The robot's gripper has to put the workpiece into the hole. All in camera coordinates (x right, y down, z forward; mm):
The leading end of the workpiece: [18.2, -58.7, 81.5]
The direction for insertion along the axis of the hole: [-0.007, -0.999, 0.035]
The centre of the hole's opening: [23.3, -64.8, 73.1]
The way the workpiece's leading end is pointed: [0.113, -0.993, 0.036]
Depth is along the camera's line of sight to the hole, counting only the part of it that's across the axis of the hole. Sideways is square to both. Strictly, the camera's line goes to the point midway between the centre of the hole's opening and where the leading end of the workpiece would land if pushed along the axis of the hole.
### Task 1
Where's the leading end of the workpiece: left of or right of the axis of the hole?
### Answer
left
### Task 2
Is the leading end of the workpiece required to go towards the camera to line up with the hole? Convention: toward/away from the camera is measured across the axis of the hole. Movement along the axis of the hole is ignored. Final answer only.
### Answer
yes
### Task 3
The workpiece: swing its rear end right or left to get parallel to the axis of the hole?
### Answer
right
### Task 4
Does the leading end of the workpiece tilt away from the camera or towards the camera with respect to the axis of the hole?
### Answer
away
